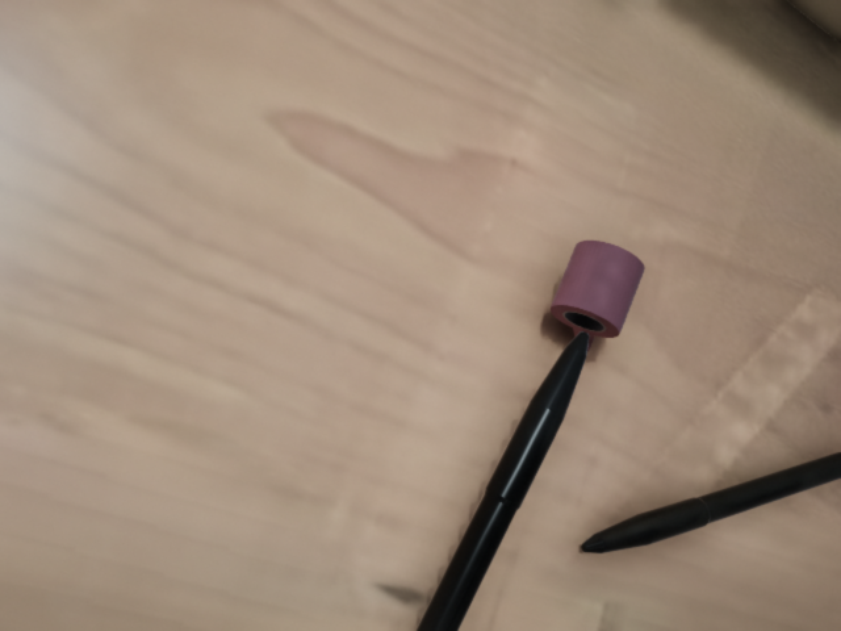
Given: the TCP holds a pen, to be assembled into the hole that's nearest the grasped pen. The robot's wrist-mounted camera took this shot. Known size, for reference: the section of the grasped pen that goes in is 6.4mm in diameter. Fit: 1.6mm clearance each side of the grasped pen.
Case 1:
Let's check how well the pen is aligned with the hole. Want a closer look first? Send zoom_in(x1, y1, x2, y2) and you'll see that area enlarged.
zoom_in(500, 250, 680, 430)
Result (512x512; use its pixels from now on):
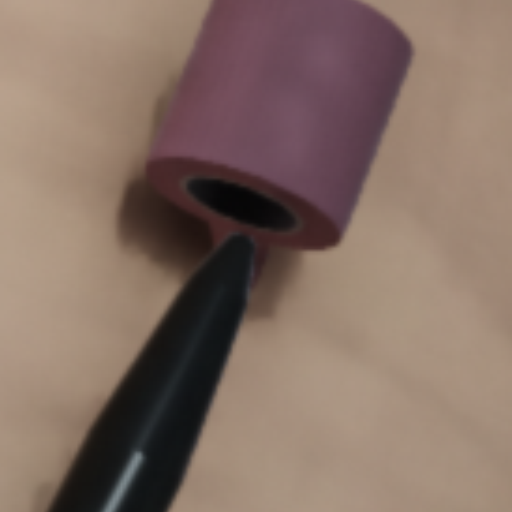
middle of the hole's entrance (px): (241, 204)
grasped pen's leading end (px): (244, 236)
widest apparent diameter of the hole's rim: 118 px
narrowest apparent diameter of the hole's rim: 35 px
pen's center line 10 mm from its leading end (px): (189, 347)
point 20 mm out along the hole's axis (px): (153, 424)
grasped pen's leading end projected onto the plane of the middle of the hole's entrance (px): (266, 181)
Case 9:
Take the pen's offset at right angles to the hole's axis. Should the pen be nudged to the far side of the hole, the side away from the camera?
Yes
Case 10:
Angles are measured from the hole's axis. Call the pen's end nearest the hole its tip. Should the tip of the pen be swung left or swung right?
It should be swung left.
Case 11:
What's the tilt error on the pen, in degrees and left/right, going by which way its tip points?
4.4° right
